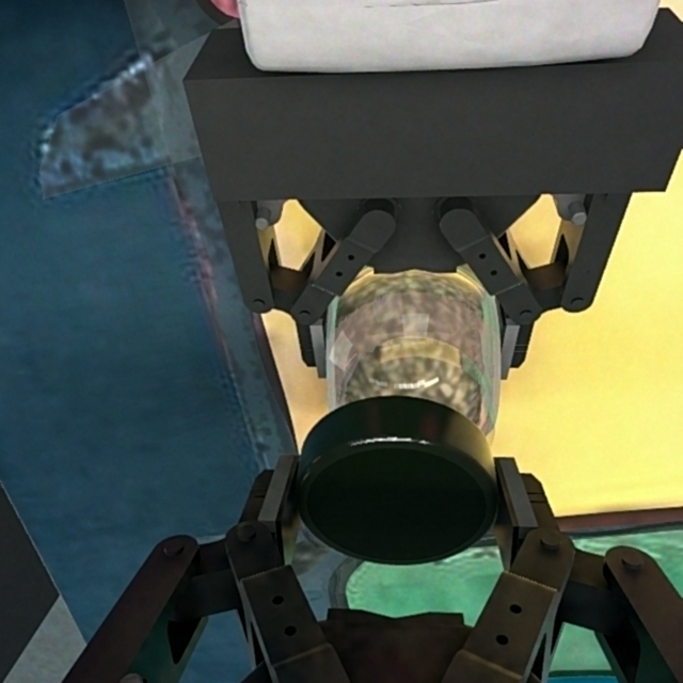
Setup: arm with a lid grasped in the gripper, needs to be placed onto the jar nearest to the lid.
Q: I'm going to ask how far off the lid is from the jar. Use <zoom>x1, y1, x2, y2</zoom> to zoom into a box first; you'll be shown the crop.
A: <zoom>240, 310, 570, 640</zoom>
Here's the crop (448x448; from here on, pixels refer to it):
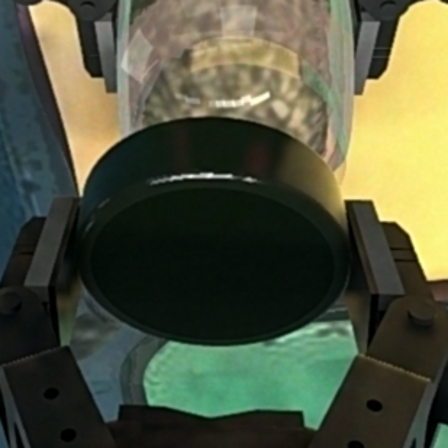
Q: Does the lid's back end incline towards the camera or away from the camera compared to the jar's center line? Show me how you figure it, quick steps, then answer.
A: Leading end at (210, 210)
10 mm back along its center line: (210, 242)
If it were straight, that would be at (210, 235)
The difference has a component of 7.6 px away from the camera
At about 3.39 px/mm, that's 7.6 / 3.39 = 2.2 mm
Its back end leans asin(2.2 / 10) = 13° that way, so its leading end points towards the camera
=> away
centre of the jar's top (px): (235, 139)
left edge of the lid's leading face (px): (83, 209)
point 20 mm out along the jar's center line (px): (237, 178)
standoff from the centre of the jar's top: 33.6 mm
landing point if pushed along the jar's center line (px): (211, 141)
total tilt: 13°
